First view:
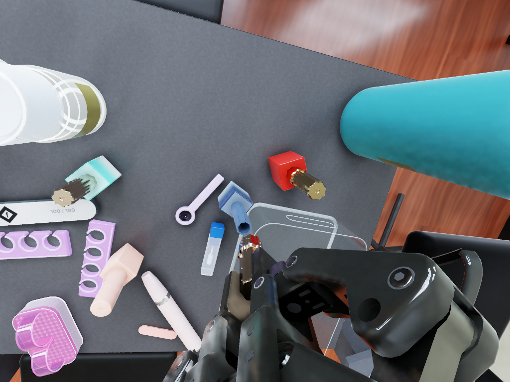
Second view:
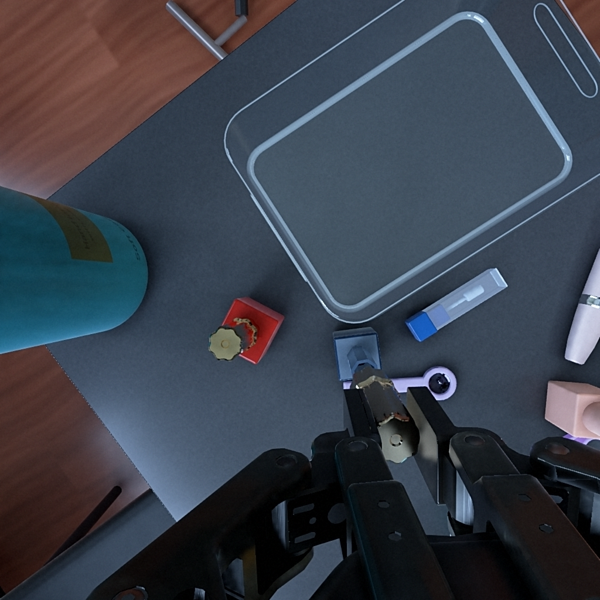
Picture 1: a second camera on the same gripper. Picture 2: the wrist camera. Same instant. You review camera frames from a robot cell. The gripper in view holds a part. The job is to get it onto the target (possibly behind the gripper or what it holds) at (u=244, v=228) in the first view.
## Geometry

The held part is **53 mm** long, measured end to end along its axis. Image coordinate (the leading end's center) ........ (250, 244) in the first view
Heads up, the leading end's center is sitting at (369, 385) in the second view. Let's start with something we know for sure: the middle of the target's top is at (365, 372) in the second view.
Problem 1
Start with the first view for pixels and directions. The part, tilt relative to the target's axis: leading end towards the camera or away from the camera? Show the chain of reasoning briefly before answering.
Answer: Leading end at (250, 244)
10 mm back along its center line: (251, 251)
If it were straight, that would be at (253, 251)
The difference has a component of 0.9 px towards the camera
At about 1.24 px/mm, that's 0.9 / 1.24 = 0.7 mm
Its tail end leans asin(0.7 / 10) = 4° that way, so its leading end points away from the camera
Answer: away
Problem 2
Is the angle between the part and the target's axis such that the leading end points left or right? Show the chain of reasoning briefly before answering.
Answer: Leading end at (250, 244)
10 mm back along its center line: (251, 251)
If it were straight, that would be at (253, 251)
The difference has a component of 1.6 px left
At about 1.43 px/mm, that's 1.6 / 1.43 = 1.1 mm
Its tail end leans asin(1.1 / 10) = 6° that way, so its leading end points right
Answer: right
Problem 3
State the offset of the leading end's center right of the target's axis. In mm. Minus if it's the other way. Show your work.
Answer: Leading end at (250, 244), target at (244, 228)
Gap along the axis ≈ 29.2 mm
Pushed straight on, it lands at (244, 227)
Its miss has a component of 0.4 px right
Scale that way ≈ 1.19 px/mm
Offset = 0.4 / 1.19 = 0.3 mm
Answer: 0.3
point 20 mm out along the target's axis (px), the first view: (248, 239)
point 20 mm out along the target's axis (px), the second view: (368, 381)
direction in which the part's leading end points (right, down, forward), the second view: [-0.01, -0.15, 0.99]
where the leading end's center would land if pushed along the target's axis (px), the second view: (364, 372)
